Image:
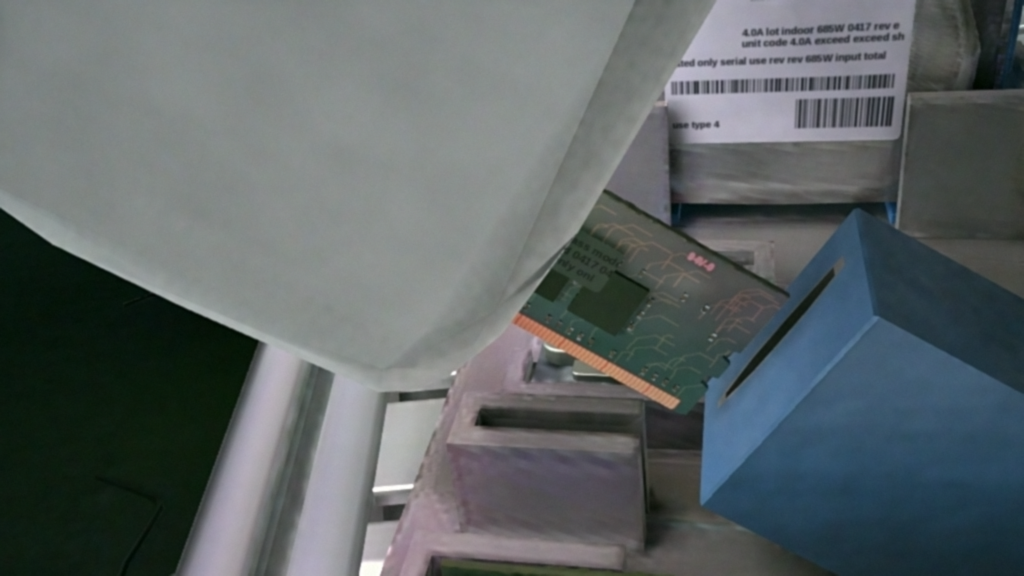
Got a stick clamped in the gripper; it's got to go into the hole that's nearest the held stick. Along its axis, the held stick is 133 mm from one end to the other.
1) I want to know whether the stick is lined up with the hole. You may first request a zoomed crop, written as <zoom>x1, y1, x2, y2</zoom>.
<zoom>480, 186, 870, 576</zoom>
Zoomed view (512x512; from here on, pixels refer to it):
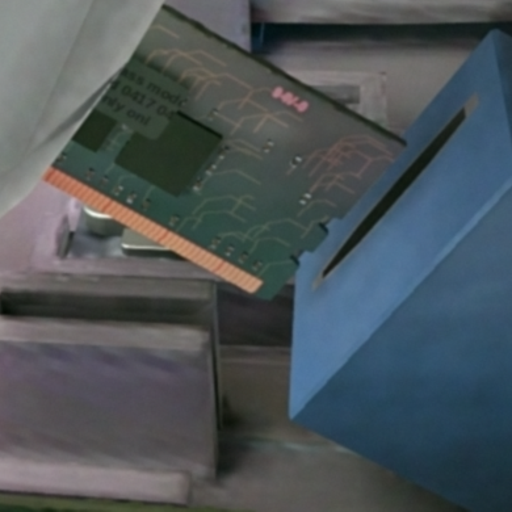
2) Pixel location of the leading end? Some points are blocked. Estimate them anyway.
(334, 225)
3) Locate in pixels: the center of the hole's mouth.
(389, 198)
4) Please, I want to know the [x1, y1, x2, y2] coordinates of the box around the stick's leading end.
[268, 141, 407, 302]
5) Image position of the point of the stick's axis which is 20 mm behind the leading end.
(199, 151)
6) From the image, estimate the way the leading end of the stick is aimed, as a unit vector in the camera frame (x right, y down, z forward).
[0.87, 0.48, 0.11]
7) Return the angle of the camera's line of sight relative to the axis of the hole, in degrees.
70
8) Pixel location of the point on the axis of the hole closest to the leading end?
(355, 180)
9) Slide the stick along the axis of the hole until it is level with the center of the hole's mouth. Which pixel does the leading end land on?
(369, 244)
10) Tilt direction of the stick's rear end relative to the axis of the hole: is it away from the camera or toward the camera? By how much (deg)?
0°
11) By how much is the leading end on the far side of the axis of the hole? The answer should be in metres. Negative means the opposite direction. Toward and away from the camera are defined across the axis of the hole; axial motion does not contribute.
-0.0013
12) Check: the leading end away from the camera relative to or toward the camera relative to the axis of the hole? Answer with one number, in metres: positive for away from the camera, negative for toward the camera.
-0.0013
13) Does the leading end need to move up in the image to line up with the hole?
yes
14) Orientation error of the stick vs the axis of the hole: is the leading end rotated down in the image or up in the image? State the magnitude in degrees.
1° down
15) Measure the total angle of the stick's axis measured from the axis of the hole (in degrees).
1
